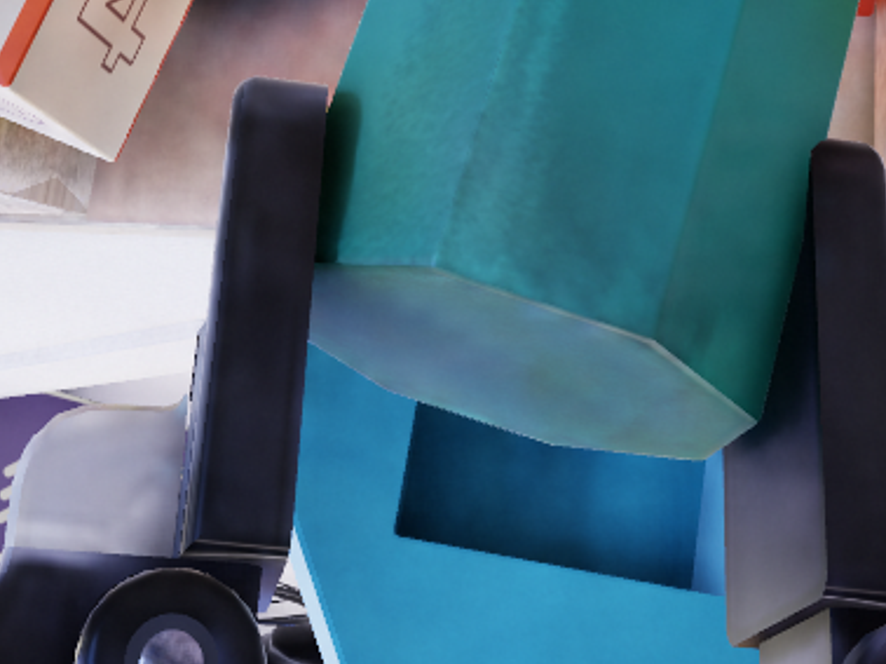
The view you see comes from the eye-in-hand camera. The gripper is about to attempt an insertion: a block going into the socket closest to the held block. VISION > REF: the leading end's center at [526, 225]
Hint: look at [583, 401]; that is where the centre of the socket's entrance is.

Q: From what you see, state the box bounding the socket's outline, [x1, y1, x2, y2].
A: [392, 218, 759, 597]
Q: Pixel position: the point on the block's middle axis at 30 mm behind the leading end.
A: [589, 107]
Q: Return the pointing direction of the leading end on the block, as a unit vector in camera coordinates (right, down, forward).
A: [-0.12, 0.35, 0.93]
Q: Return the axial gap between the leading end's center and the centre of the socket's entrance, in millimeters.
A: 69 mm
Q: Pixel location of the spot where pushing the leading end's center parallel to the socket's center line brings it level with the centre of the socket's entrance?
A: [458, 384]
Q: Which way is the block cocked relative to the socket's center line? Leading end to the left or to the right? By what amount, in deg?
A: Left, 2.1 deg
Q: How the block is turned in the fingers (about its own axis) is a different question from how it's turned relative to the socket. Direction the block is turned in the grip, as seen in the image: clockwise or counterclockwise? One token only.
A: clockwise
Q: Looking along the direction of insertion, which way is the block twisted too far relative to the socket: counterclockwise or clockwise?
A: clockwise
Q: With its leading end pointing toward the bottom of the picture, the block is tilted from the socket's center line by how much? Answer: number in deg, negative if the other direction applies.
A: 0.4
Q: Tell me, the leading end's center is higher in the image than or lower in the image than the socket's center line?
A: Higher
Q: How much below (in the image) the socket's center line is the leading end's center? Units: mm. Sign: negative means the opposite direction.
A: -2
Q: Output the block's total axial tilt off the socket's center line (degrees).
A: 2.1 deg
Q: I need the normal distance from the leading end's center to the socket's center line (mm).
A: 17 mm
